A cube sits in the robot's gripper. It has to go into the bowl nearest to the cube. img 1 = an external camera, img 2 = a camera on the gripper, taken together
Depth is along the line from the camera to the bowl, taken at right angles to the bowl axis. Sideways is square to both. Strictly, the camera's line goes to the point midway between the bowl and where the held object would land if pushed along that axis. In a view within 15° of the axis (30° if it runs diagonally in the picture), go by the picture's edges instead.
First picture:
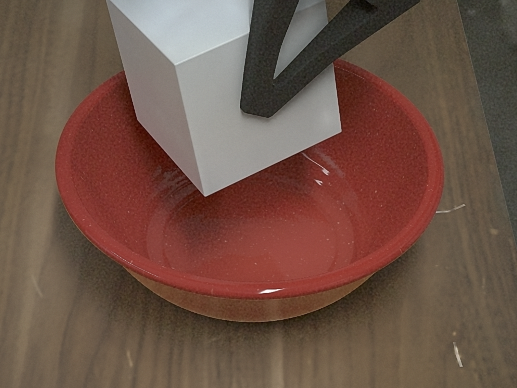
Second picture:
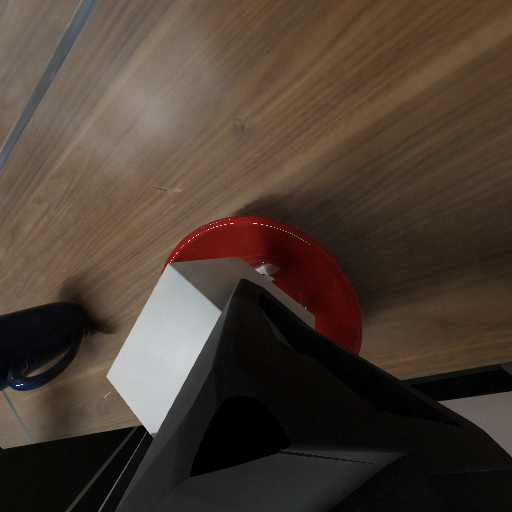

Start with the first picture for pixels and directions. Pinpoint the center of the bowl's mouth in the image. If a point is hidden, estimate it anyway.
(250, 153)
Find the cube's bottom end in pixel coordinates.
(237, 126)
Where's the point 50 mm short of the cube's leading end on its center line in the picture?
(217, 28)
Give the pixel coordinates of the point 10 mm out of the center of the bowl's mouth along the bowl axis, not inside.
(250, 135)
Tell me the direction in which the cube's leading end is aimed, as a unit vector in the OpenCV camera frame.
[0.14, 0.75, 0.65]
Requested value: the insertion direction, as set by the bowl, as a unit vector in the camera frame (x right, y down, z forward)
[0.00, 0.74, 0.68]
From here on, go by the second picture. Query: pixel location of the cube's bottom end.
(248, 319)
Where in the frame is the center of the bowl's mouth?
(244, 325)
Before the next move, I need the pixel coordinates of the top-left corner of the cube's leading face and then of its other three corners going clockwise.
(238, 256), (315, 316), (259, 383), (195, 321)
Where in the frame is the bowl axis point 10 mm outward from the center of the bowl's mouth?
(239, 332)
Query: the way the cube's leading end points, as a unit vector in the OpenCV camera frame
[0.32, -0.04, 0.95]
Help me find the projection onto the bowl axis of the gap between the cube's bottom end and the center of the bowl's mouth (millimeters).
6.9 mm
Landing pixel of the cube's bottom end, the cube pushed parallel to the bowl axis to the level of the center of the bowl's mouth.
(251, 314)
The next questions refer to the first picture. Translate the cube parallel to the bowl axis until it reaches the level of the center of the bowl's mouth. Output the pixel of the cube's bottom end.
(237, 138)
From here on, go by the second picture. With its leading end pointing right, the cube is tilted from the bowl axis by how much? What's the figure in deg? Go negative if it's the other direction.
+6
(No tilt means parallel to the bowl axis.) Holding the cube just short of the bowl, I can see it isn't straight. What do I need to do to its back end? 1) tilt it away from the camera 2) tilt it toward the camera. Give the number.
1
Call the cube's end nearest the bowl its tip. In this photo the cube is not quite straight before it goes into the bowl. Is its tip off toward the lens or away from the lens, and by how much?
Away from the lens, 6°
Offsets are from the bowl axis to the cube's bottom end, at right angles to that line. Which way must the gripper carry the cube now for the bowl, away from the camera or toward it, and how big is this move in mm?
Away from the camera, 11.5 mm.
